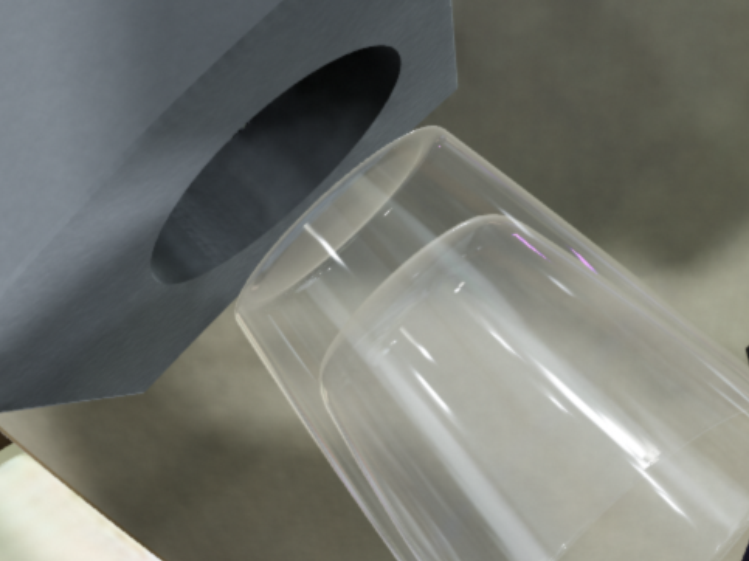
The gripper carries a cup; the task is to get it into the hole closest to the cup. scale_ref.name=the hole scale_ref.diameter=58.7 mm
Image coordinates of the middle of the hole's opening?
[279, 168]
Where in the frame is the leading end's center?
[336, 221]
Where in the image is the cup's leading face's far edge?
[351, 238]
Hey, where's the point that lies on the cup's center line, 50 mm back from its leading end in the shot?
[526, 424]
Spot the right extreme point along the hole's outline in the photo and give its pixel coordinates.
[400, 58]
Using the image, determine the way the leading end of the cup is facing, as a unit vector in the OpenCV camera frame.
[-0.68, -0.73, -0.07]
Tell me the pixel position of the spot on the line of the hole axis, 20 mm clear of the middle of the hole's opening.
[354, 248]
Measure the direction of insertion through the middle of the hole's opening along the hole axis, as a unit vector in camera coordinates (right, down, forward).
[-0.69, -0.72, -0.06]
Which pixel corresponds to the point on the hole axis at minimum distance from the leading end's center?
[328, 221]
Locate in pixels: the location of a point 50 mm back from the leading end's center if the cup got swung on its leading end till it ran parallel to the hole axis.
[528, 422]
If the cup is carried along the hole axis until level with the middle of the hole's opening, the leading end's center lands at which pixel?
[287, 169]
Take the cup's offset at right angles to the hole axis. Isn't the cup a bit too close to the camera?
No
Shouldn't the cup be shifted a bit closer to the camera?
Yes
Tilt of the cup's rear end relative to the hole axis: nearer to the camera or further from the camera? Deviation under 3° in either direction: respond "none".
none
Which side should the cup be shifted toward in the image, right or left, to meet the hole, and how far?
Left, 1.0 mm
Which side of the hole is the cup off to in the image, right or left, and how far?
Right, 1.0 mm
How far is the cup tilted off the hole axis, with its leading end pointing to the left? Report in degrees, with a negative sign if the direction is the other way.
0
